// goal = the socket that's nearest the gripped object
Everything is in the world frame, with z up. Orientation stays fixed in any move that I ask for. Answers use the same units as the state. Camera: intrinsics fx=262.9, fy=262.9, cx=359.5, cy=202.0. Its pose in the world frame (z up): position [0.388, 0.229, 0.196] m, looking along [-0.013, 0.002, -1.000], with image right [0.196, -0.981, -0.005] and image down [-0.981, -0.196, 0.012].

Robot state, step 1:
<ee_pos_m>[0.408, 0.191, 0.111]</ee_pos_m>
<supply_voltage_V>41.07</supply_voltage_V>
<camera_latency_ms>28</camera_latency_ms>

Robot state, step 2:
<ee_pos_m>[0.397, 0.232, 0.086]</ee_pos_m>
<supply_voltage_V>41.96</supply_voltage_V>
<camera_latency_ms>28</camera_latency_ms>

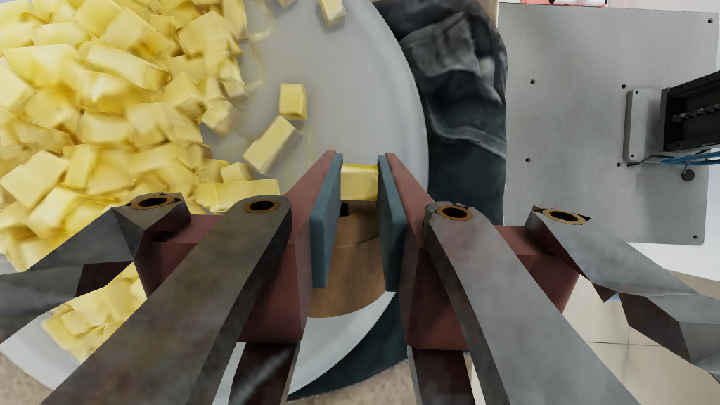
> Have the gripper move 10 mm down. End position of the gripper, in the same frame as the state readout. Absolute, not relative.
[0.397, 0.232, 0.076]
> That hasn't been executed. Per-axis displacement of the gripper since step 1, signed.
[-0.011, 0.041, -0.025]
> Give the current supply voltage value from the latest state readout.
41.96 V
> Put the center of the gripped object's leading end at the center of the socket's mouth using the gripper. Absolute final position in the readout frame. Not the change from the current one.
[0.388, 0.244, 0.079]
